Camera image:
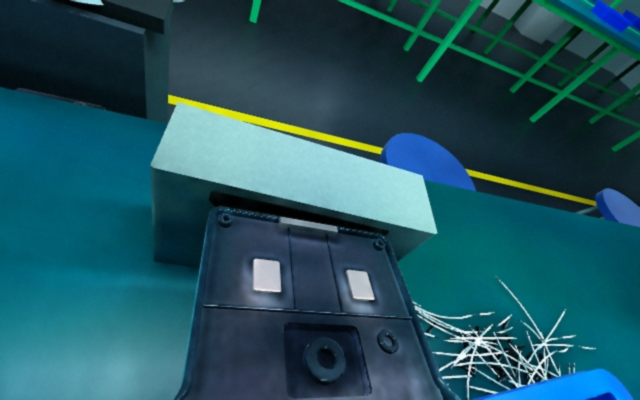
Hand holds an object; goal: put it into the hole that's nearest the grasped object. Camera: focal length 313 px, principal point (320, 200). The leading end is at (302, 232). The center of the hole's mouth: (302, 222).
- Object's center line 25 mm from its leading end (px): (308, 278)
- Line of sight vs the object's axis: 50 degrees
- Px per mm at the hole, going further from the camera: 1.1
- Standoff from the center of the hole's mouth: 4.3 mm
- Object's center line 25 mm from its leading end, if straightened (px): (300, 284)
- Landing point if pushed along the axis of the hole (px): (302, 224)

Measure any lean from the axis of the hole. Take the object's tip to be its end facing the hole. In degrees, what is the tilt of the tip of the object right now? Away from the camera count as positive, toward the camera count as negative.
+10°

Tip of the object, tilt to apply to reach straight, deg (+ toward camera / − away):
10°

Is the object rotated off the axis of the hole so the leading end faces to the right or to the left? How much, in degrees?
7 degrees left

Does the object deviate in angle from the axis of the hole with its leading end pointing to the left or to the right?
Left

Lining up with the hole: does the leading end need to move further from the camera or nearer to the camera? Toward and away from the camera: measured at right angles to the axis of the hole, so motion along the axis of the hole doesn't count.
Nearer
